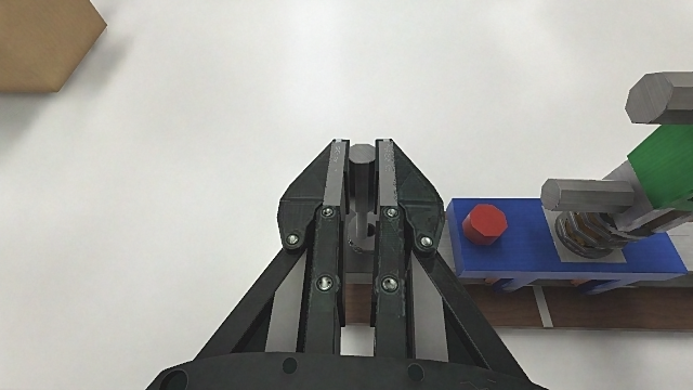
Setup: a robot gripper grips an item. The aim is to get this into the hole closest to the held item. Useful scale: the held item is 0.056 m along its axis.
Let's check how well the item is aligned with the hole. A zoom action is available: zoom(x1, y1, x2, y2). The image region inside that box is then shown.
zoom(300, 180, 410, 290)
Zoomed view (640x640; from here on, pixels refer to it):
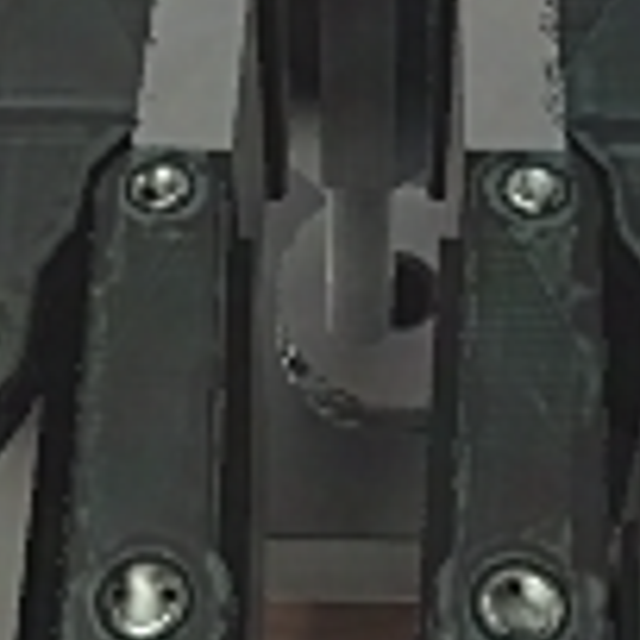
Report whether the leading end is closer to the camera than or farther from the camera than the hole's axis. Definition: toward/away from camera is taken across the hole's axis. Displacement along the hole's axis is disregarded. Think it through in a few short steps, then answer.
Leading end at (359, 328), hole at (397, 291)
Gap along the axis ≈ 3.5 mm
Pushed straight in, it lands at (358, 341)
Its miss has a component of 52.9 px closer to the camera
Scale that way ≈ 9.55 px/mm
Offset = 52.9 / 9.55 = 5.5 mm
Answer: Closer
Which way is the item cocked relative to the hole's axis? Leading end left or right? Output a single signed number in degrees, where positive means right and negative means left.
+2
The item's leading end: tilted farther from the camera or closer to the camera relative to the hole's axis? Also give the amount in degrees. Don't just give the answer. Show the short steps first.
Leading end at (359, 328)
30 mm back along its center line: (359, 99)
If it were straight, that would be at (364, 186)
The difference has a component of 93.9 px farther from the camera
At about 10.79 px/mm, that's 93.9 / 10.79 = 8.7 mm
Its upper end leans asin(8.7 / 30) = 17° that way, so its leading end points closer to the camera
Answer: 17° closer
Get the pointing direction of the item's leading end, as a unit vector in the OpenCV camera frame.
[0.03, 0.73, 0.68]
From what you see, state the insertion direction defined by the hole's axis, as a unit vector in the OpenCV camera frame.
[0.03, 0.50, 0.87]
